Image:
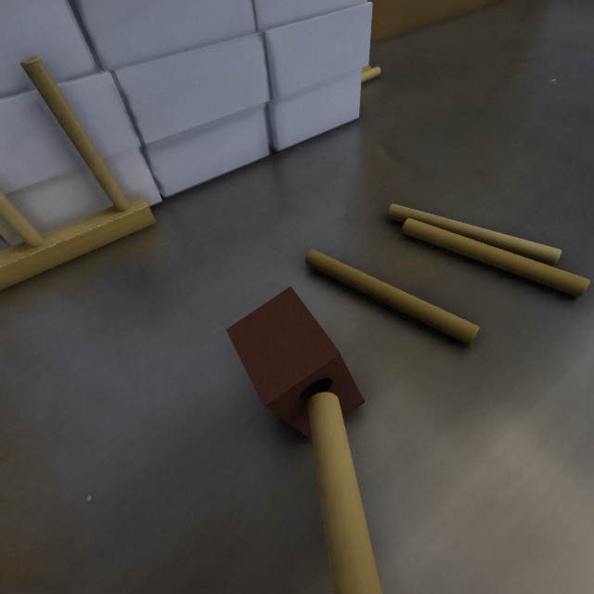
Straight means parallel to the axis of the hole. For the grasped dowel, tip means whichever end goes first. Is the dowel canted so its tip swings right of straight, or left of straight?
Right
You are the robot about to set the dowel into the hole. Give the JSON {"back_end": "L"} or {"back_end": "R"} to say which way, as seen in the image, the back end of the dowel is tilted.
{"back_end": "L"}
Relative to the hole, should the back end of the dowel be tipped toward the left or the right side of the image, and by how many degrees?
Toward the right side, 19 degrees
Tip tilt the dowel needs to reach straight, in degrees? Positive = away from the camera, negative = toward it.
-15°
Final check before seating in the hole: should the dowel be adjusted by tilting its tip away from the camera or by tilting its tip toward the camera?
It should be adjusted by tilting its tip 15° toward the camera.
